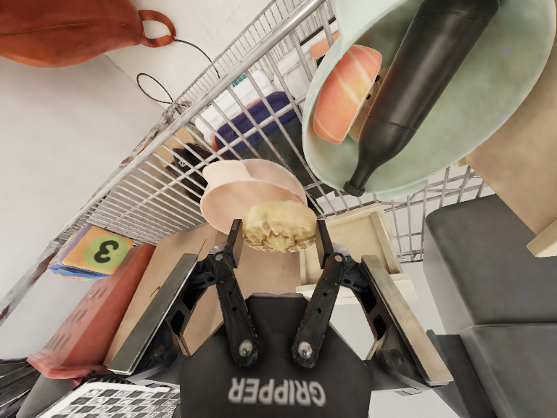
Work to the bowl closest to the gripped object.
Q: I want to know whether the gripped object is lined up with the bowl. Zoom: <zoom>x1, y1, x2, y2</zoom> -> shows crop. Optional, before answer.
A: <zoom>130, 20, 410, 300</zoom>
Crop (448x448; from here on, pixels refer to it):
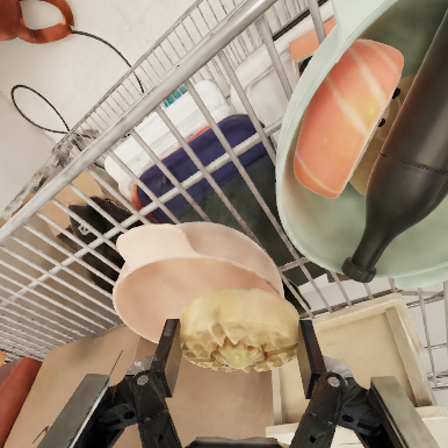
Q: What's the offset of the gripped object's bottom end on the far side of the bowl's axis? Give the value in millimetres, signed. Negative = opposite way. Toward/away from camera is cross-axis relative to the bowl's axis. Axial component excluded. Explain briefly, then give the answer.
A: Leading end at (239, 320), bowl at (201, 317)
Gap along the axis ≈ 11.5 mm
Pushed straight in, it lands at (240, 305)
Its miss has a component of 14.5 px closer to the camera
Scale that way ≈ 0.83 px/mm
Offset = 14.5 / 0.83 = 17.5 mm
So: -17.5
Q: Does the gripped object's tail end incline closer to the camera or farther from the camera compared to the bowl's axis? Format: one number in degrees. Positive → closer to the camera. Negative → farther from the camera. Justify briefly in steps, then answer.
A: If it were straight, the gripped object would be seen about 57° from end-on
It's seen about 59° from end-on
Its tail end leans 59 - 57 = 2° farther from the camera, so its leading end points closer to the camera
So: -2
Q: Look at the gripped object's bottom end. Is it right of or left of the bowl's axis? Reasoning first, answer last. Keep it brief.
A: Leading end at (239, 320), bowl at (201, 317)
Gap along the axis ≈ 11.5 mm
Pushed straight in, it lands at (240, 305)
Its miss has a component of 37.6 px right
Scale that way ≈ 1.47 px/mm
Offset = 37.6 / 1.47 = 25.6 mm
So: Right
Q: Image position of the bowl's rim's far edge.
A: (202, 352)
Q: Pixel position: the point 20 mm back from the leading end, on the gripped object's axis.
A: (238, 349)
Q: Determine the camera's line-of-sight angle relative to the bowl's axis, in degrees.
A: 57
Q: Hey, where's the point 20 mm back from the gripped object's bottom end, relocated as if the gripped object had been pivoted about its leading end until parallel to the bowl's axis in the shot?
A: (238, 348)
